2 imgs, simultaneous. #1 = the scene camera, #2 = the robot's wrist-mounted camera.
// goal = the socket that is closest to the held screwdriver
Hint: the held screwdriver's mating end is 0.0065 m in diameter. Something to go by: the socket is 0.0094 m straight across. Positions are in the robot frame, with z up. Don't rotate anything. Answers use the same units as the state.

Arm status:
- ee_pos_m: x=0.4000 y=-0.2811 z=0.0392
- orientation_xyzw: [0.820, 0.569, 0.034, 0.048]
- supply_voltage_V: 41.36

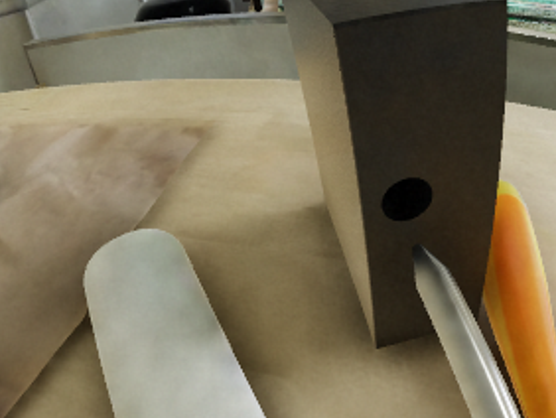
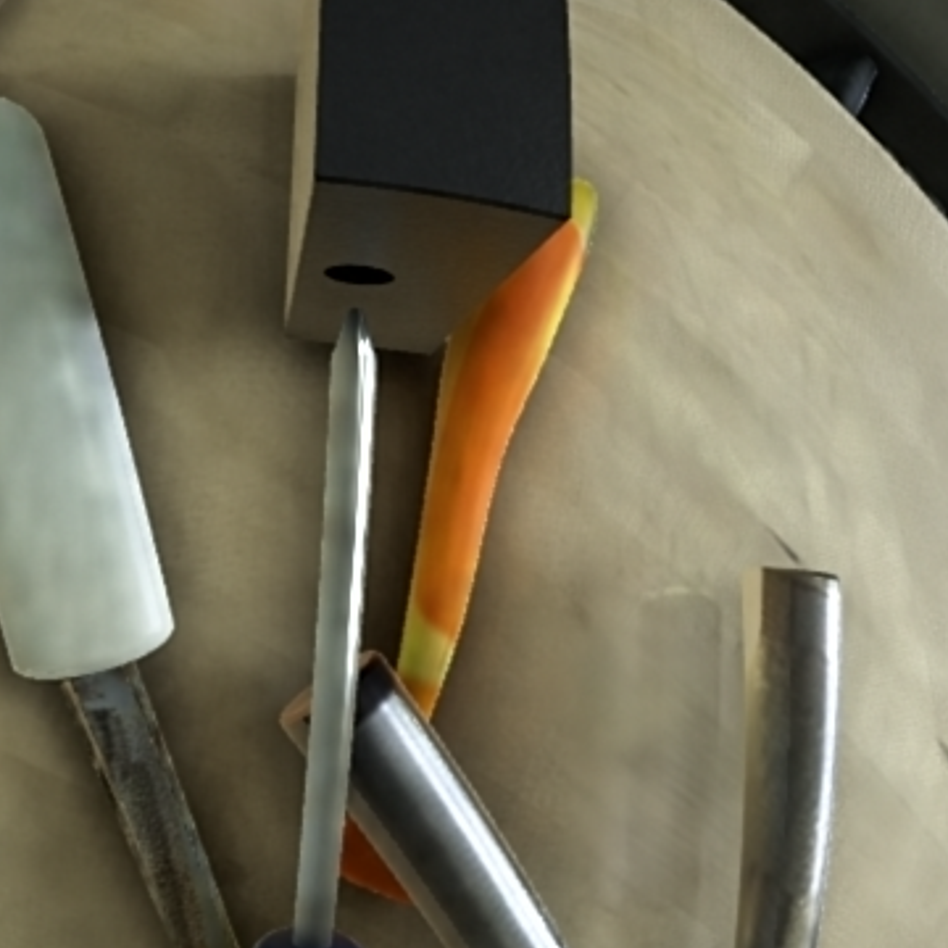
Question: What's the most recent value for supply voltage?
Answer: 41.36 V
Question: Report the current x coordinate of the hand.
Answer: 0.4000
